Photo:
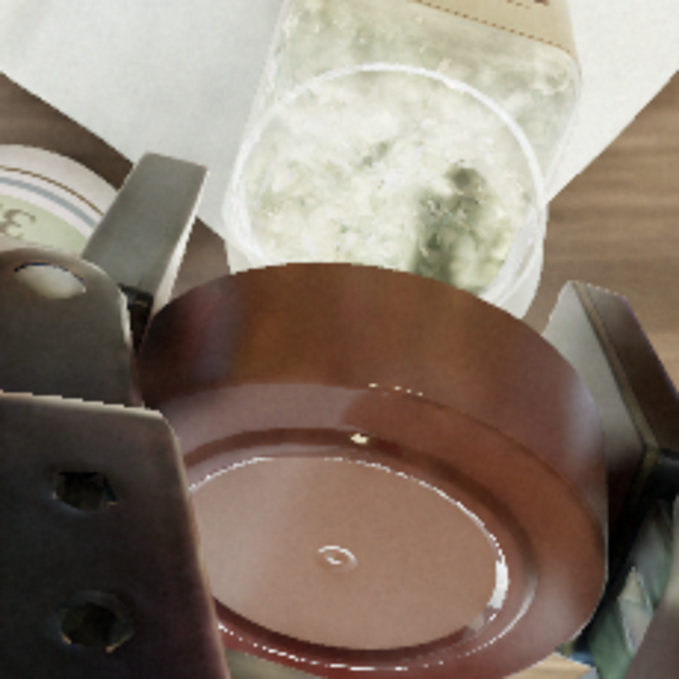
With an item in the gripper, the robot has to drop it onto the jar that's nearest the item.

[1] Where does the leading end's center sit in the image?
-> (354, 440)

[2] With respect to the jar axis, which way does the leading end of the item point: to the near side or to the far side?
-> near side

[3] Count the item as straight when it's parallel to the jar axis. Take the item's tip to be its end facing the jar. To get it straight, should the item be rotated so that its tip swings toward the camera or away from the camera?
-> Away from the camera

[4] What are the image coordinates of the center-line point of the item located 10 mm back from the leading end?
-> (339, 534)

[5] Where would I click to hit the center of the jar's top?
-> (382, 252)

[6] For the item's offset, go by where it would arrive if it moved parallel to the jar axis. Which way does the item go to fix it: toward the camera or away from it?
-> Away from the camera, 2.6 mm.

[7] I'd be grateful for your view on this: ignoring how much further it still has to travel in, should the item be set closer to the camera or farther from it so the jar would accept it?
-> farther

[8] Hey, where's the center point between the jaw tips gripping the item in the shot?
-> (357, 298)

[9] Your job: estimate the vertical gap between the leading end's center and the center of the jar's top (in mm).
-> 36.1

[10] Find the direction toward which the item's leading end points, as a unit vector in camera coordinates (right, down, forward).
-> [0.14, -0.60, 0.79]

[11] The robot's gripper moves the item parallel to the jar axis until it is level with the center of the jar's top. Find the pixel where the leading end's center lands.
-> (383, 233)
